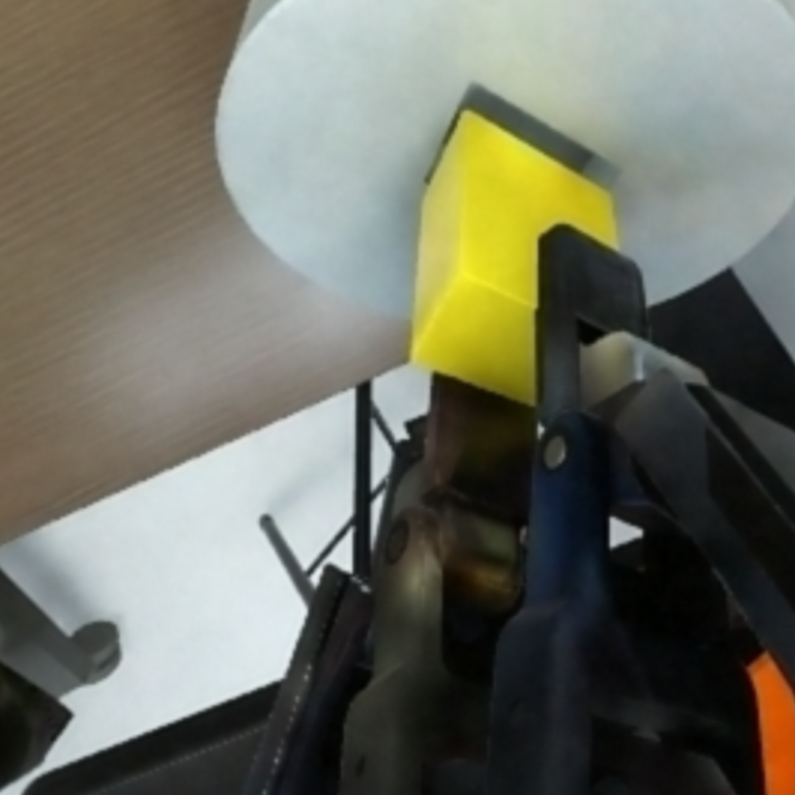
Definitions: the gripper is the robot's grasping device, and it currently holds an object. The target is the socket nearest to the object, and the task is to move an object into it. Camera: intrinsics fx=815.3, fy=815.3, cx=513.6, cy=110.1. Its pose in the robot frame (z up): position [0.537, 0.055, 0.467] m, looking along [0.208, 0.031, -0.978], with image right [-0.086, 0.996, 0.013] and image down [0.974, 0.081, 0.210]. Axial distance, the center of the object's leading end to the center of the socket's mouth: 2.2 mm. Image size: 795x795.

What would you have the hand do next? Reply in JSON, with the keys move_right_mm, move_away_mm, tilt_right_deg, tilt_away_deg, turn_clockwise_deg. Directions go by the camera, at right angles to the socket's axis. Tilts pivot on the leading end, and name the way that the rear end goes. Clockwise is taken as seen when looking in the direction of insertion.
{"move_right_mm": 1.6, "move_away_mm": -3.8, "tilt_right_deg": 1, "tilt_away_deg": 1, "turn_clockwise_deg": 0}
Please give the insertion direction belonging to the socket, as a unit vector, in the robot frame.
[-0.52, -0.08, -0.85]
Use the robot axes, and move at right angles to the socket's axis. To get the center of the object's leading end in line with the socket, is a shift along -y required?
no
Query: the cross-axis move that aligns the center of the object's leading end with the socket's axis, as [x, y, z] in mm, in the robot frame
[-3.4, 1.1, 2.0]
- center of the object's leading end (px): [516, 196]
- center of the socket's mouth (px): [523, 175]
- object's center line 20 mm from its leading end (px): [519, 274]
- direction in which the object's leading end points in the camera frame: [-0.02, -0.68, 0.73]
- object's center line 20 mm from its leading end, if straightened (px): [520, 275]
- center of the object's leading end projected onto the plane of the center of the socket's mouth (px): [516, 188]
